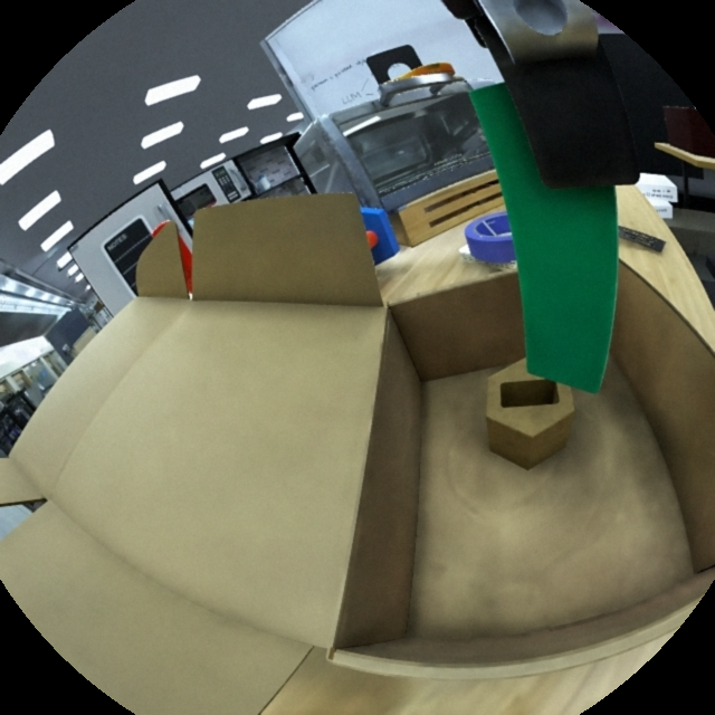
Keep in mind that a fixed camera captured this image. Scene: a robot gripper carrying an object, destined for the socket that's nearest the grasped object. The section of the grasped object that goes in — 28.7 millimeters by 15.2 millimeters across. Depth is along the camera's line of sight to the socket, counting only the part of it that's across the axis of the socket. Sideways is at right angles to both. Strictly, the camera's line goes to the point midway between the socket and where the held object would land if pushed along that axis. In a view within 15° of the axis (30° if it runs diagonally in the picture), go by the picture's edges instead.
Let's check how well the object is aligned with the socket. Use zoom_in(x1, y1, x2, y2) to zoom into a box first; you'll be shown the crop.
zoom_in(305, 150, 715, 560)
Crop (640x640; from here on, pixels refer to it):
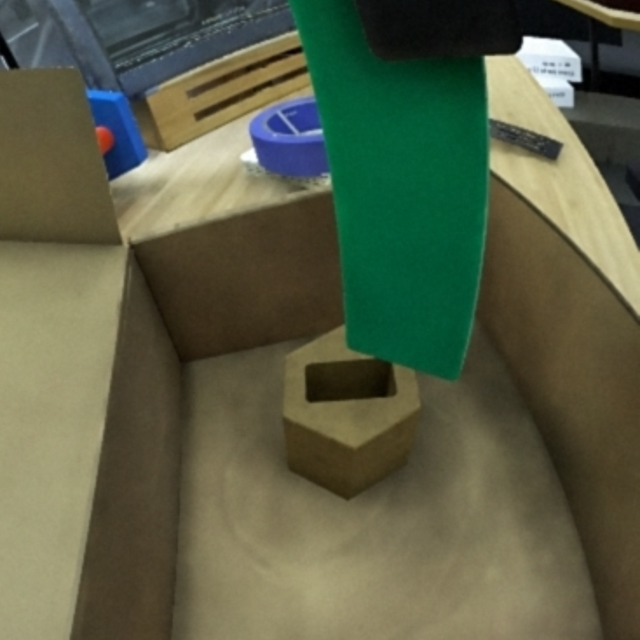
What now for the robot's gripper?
Turn the object 28° counterclockwise, as seen from its tail end. Move the object 15.8 mm left and 15.7 mm farther from the camera. Then push it straight in.
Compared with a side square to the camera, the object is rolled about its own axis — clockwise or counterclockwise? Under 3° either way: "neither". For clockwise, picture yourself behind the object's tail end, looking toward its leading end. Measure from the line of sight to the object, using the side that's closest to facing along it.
Clockwise
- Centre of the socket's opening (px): (350, 379)
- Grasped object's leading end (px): (408, 342)
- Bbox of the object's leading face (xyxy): [343, 307, 470, 384]
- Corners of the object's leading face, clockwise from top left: (364, 307), (470, 336), (456, 384), (343, 348)
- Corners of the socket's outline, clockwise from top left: (304, 363), (391, 356), (398, 396), (305, 403)
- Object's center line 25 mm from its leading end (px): (414, 251)
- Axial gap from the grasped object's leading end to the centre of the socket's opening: 33.5 mm
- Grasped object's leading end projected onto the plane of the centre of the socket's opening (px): (395, 425)
